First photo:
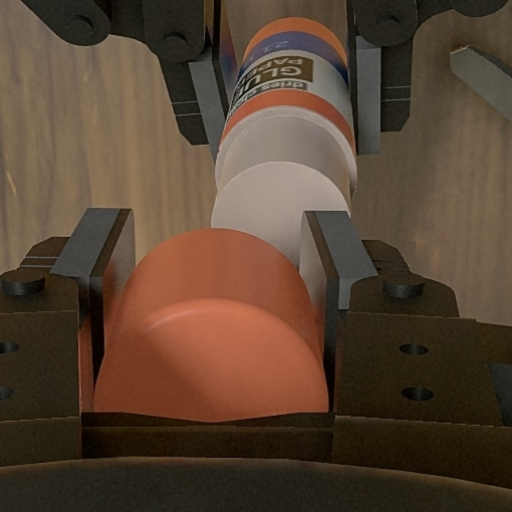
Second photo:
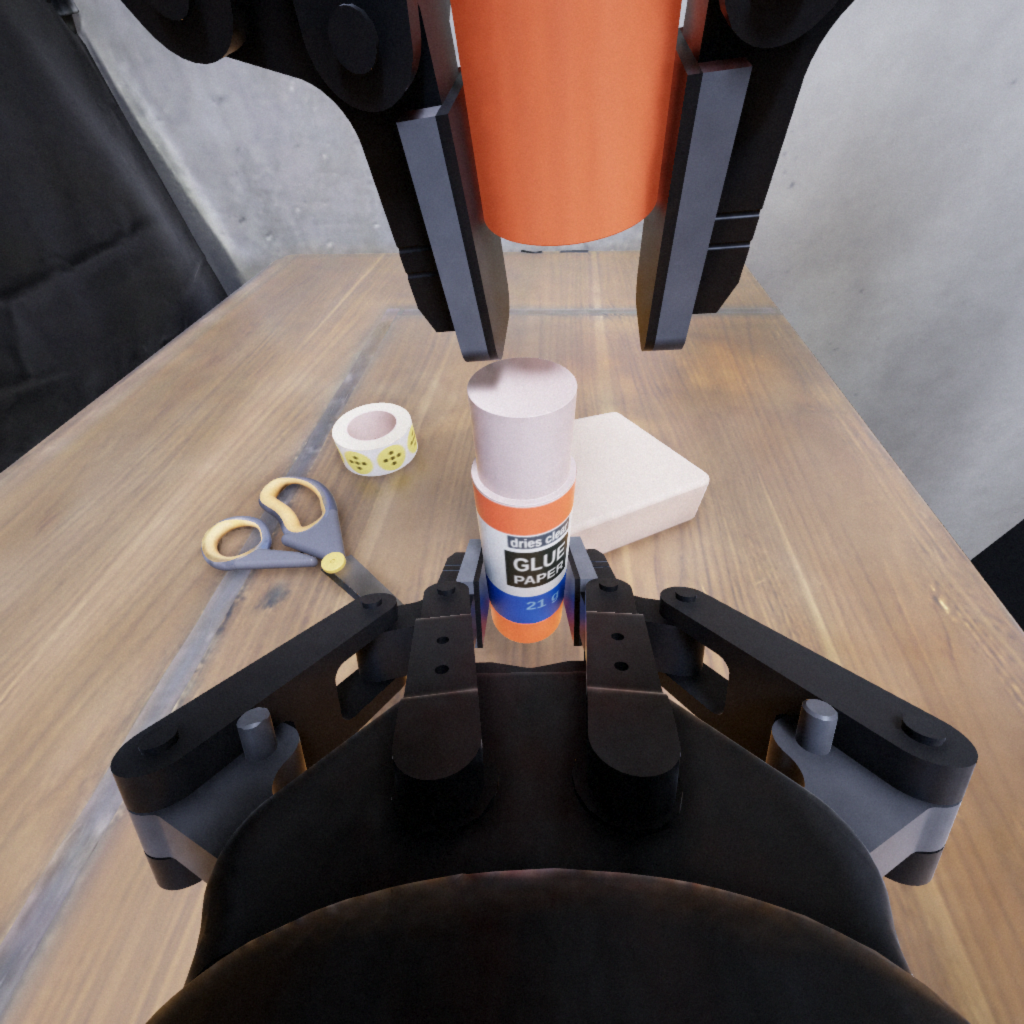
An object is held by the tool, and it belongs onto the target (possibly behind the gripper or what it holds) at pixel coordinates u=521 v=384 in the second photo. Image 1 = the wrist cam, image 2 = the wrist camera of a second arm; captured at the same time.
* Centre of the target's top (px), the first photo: (281,228)
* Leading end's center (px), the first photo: (216,320)
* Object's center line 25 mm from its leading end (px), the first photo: (212,398)
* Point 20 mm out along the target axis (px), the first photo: (276,282)
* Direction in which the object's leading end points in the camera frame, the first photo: [-0.05, -0.33, 0.94]
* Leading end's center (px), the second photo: (568,203)
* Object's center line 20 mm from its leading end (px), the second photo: (564,12)
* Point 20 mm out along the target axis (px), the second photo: (519,286)
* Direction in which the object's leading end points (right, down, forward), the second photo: [0.13, 0.56, 0.82]
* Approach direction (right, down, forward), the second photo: [0.04, 0.67, 0.74]
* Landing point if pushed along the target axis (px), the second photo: (558,385)
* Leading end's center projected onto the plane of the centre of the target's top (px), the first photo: (234,225)
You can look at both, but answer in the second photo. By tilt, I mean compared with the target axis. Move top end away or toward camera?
away
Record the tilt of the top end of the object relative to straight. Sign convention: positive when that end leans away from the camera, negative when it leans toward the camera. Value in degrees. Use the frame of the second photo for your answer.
-8°
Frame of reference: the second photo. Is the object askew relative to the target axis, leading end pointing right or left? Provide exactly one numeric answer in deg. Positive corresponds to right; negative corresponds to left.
+5
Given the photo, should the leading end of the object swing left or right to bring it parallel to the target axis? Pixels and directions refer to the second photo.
Left
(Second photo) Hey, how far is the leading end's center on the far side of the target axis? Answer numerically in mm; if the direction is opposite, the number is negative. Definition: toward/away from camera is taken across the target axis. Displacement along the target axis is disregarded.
-1
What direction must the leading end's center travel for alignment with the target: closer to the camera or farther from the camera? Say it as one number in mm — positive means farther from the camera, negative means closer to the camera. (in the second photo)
+1
